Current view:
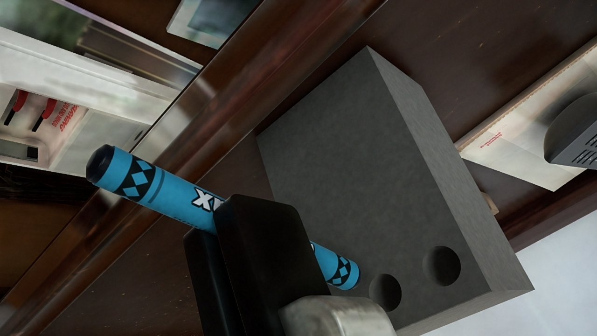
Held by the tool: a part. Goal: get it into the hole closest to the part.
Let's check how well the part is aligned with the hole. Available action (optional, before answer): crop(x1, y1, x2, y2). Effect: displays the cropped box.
crop(310, 210, 420, 320)
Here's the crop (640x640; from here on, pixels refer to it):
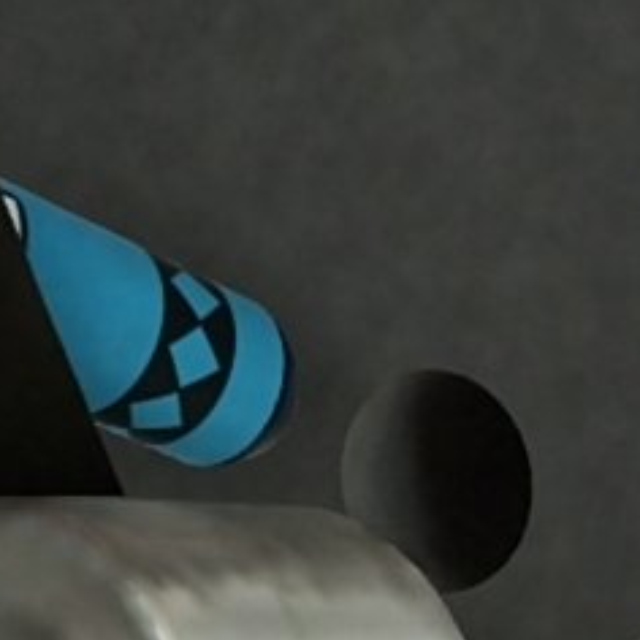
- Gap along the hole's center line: 17.8 mm
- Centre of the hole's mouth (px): [434, 480]
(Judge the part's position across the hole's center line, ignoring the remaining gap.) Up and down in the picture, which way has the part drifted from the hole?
Up
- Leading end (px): [257, 398]
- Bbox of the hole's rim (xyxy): [341, 369, 532, 592]
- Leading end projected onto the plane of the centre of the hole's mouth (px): [437, 401]
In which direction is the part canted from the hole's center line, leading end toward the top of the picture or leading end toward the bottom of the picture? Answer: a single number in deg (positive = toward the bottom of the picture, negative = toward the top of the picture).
15.9
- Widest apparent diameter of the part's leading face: 148 px
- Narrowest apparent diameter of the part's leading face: 107 px
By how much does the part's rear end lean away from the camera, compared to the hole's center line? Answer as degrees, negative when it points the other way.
7.8
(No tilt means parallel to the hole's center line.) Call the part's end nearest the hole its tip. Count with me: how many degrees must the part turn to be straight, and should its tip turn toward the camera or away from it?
7.8 degrees, away from the camera.
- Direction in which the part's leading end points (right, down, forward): [0.71, 0.43, 0.55]
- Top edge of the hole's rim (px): [428, 369]
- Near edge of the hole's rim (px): [532, 480]
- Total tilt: 17.7°
